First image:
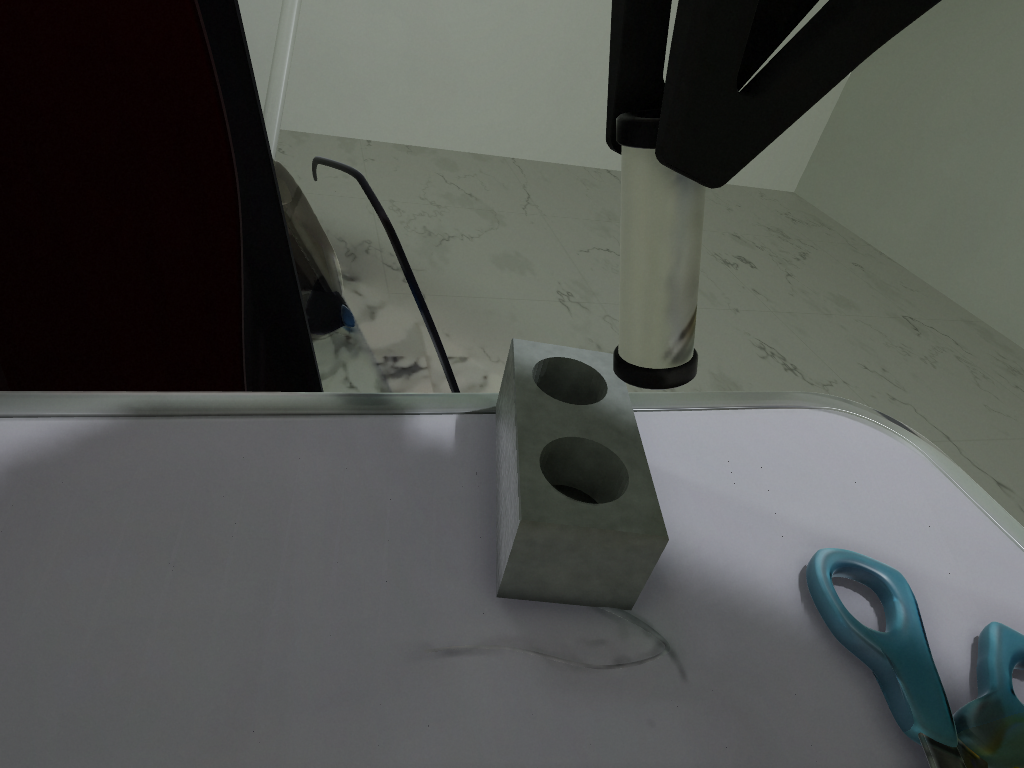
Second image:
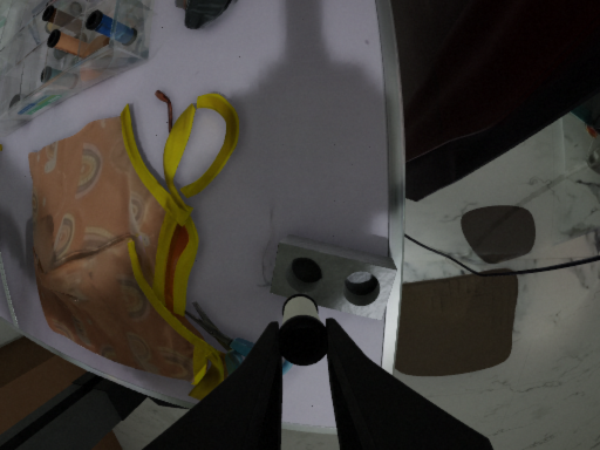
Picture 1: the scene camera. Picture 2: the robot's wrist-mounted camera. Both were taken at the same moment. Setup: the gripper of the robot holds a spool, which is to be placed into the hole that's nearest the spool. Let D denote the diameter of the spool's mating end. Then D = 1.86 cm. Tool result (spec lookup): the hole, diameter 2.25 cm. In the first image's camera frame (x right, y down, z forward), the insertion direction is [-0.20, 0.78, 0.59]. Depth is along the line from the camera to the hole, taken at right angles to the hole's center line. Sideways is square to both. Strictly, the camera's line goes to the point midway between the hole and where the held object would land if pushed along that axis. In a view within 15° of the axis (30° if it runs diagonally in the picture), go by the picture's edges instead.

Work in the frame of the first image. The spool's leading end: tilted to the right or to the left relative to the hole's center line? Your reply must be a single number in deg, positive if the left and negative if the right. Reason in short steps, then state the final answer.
Leading end at (654, 370)
30 mm back along its center line: (661, 240)
If it were straight, that would be at (704, 250)
The difference has a component of 43.2 px to the left
At about 5.05 px/mm, that's 43.2 / 5.05 = 8.6 mm
Its rear end leans asin(8.6 / 30) = 17° that way, so its leading end points to the right
So: -17

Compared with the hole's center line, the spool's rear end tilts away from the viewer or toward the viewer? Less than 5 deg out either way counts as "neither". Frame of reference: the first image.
neither

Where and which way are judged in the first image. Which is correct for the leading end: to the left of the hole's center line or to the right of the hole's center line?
Right

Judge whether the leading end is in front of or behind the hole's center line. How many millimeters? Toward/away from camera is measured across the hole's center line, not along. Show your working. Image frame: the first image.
The first image: leading end at (654, 370), hole at (584, 468)
The second image: leading end at (300, 310), hole at (303, 275)
Let g be the gap along the axis, d the offset away from the first image's camera, and s the offset to the right in the first image
s ≈ 6.8 mm
In the first image it looks 26.4 mm out along the axis: 0.75 g + 0.66 d - 0.02 s = 26.4
In the second image it looks 8.1 mm across the axis (right is positive): 1.0 d - 0.08 s = 8.1
Solving: g = 27.8 mm, d = 8.6 mm
So: Behind, 8.6 mm
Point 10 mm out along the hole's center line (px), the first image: (595, 438)
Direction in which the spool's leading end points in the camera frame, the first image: [0.06, 0.87, 0.49]
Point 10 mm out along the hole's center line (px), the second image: (300, 280)
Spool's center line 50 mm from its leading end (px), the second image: (299, 338)
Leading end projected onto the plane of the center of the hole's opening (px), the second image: (308, 291)
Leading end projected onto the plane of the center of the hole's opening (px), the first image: (618, 457)

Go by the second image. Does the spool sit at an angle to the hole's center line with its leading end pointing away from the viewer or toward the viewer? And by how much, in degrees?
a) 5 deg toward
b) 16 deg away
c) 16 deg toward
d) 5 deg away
b

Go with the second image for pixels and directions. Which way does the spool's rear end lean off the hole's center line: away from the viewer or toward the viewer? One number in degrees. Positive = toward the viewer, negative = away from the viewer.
16

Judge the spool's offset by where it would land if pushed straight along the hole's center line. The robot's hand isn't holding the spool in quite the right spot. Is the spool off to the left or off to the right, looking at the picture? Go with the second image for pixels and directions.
It's off to the right.
